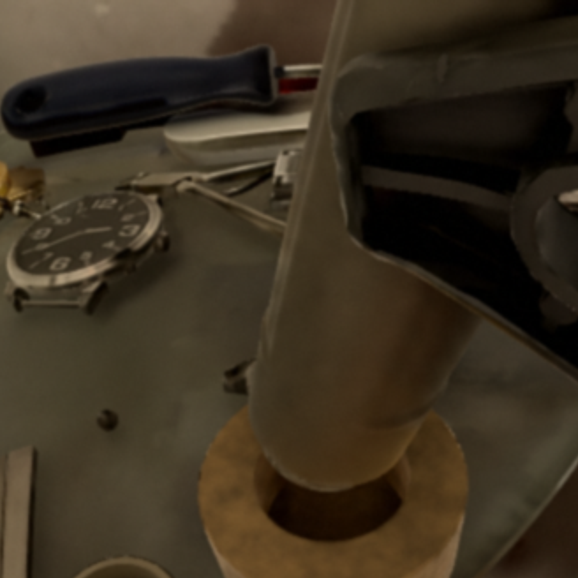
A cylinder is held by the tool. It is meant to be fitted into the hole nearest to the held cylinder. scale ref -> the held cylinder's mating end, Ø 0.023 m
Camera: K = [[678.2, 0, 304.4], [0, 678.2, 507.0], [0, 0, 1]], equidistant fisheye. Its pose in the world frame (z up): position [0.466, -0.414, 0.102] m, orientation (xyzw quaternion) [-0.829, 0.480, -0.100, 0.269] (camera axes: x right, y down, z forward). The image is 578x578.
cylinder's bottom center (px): [322, 433]
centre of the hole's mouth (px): [331, 473]
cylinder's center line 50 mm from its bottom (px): [430, 162]
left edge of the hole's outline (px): [253, 482]
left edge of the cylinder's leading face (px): [257, 433]
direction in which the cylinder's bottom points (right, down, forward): [-0.17, 0.39, 0.90]
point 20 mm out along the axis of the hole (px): [321, 383]
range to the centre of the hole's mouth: 10.3 cm
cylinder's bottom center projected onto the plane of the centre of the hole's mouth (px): [324, 459]
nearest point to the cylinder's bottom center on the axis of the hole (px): [328, 448]
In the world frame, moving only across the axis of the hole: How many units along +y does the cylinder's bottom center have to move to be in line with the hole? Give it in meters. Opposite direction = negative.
-0.0023
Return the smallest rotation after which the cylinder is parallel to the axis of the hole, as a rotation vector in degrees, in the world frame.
[-18, 0, 0]
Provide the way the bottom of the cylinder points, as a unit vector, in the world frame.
[0.00, 0.31, -0.95]
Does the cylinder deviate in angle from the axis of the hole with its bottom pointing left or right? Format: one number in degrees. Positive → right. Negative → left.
-14
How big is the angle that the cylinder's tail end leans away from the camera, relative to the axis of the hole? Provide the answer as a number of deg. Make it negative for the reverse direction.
-11
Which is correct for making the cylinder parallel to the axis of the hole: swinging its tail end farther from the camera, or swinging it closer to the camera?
farther
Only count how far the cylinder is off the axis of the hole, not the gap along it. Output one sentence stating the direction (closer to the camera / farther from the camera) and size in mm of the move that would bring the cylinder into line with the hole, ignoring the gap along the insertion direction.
Move it 2.9 mm closer to the camera.
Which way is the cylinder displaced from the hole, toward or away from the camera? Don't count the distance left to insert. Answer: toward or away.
away
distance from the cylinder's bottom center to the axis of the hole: 0.0030 m
